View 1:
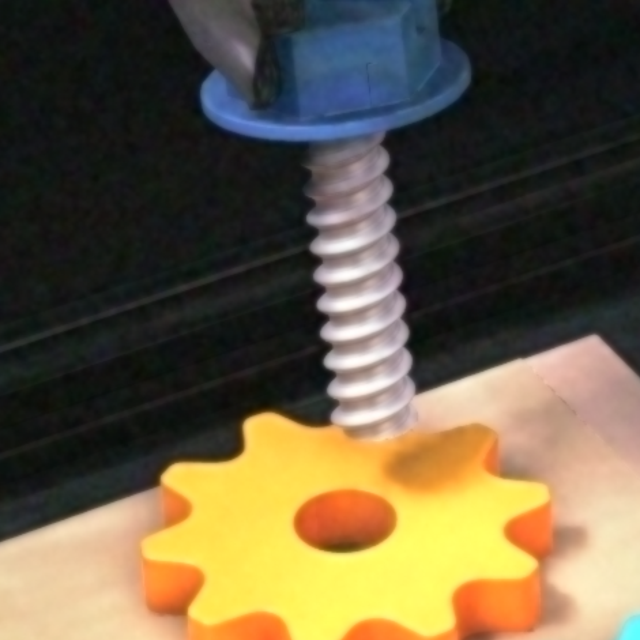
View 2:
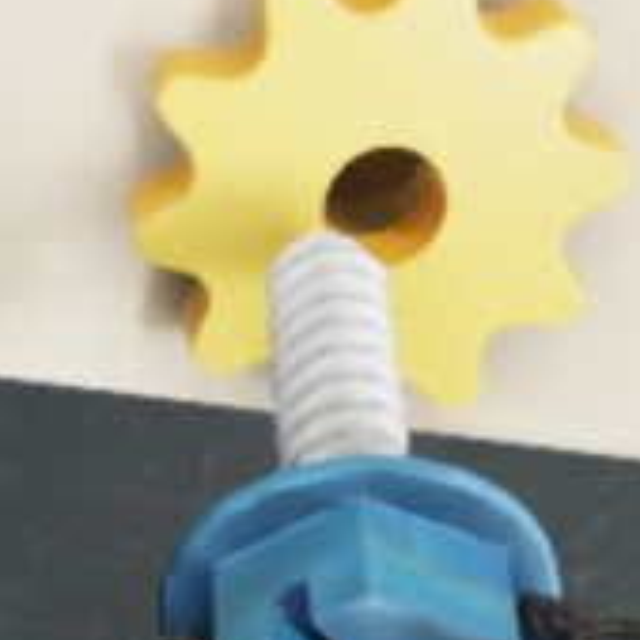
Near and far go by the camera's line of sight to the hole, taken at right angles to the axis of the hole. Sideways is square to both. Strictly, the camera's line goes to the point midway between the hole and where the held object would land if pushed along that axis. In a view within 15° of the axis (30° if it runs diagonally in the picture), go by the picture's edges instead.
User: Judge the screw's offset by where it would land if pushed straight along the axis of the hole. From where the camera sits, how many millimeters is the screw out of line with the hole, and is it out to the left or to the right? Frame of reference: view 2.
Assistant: 9 mm, to the left

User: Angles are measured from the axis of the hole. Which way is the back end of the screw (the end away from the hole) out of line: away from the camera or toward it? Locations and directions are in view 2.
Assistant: Away from the camera

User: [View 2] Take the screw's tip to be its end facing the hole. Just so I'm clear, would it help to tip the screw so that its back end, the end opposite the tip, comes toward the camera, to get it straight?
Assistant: Yes

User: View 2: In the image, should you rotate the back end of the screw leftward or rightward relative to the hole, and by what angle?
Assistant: Rightward, 9°

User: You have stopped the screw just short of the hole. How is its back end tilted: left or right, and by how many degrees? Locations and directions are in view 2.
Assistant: Left, 9°

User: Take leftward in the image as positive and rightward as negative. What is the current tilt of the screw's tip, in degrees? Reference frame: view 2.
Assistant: -9°
